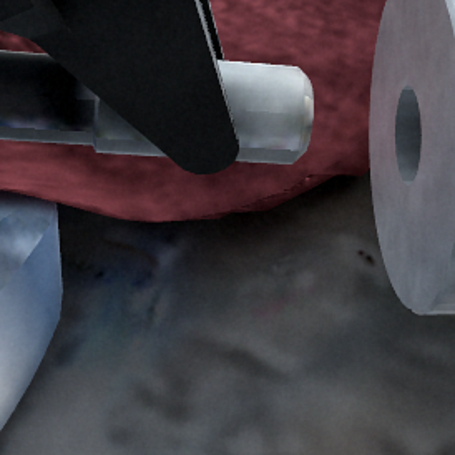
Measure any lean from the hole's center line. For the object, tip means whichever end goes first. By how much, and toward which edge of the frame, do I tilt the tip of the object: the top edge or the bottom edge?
4° toward the top edge
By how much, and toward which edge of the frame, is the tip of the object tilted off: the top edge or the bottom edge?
4° toward the bottom edge
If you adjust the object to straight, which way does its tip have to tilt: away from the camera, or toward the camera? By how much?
Toward the camera, 3 degrees
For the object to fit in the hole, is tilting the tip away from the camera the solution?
No
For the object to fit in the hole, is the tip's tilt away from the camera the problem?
Yes
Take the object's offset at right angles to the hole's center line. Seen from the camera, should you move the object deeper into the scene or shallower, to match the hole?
Deeper
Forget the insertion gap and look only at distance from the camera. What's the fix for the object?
Move it away from the camera.
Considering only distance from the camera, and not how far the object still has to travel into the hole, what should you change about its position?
Move it farther from the camera
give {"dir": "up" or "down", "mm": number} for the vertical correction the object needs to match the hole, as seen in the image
{"dir": "down", "mm": 2.5}
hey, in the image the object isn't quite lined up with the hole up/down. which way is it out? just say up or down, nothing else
up
